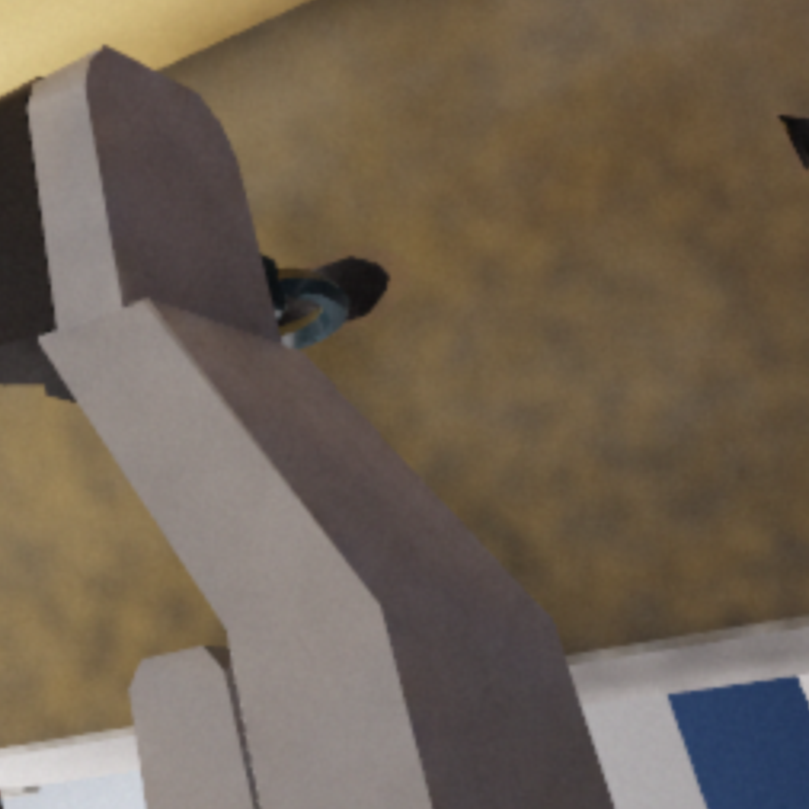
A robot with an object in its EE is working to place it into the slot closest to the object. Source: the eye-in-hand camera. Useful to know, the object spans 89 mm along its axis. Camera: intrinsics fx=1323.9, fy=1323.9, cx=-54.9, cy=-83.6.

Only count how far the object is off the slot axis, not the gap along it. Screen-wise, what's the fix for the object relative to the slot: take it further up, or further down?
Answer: Take it further up on the screen.
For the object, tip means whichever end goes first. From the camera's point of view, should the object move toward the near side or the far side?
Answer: Toward the far side.
